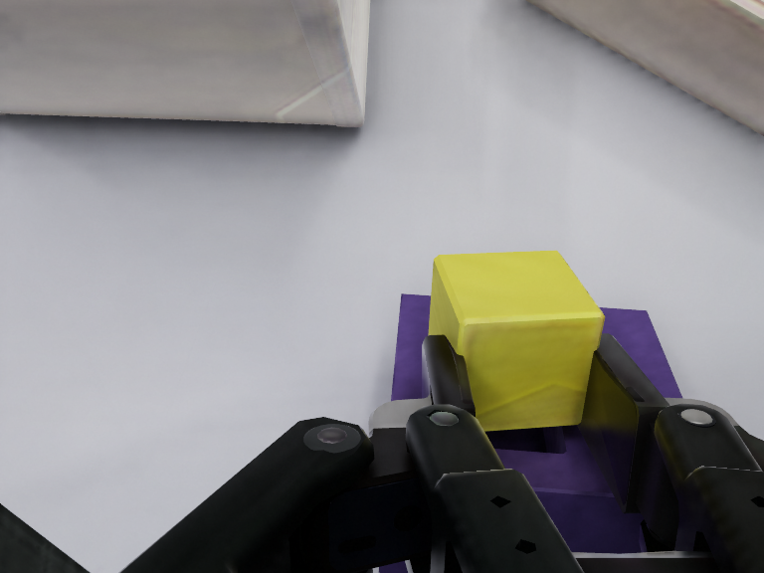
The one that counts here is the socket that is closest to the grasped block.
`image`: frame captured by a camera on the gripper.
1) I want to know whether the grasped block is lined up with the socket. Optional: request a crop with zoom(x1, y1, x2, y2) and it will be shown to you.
zoom(250, 180, 580, 510)
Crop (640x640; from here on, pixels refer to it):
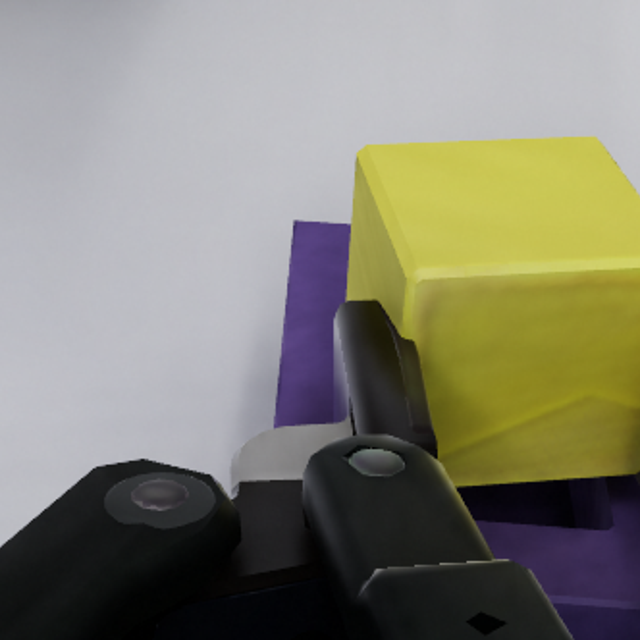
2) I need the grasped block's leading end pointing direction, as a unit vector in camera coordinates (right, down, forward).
[-0.03, 0.86, 0.51]
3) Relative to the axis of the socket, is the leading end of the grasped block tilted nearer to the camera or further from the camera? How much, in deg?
Nearer, 0.8°
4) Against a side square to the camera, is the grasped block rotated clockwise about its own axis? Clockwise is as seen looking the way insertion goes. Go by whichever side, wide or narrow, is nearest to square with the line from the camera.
No
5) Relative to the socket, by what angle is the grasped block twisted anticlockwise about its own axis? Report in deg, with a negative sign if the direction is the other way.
12.0
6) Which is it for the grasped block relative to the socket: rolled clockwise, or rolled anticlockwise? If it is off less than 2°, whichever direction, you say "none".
Anticlockwise
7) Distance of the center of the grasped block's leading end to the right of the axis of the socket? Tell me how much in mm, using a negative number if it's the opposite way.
1.6
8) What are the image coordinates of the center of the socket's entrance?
x=468, y=436
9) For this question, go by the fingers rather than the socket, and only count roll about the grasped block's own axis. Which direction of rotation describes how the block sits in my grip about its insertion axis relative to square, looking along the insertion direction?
Counterclockwise
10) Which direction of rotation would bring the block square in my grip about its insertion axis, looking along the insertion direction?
Clockwise
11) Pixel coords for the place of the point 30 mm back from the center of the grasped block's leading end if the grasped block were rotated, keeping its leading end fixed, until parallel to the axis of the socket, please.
x=517, y=198
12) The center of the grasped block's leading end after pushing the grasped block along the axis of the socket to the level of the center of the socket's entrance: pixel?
x=480, y=439
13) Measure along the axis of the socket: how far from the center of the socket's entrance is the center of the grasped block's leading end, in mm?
4.6 mm
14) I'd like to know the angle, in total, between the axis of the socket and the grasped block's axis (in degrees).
0.8°
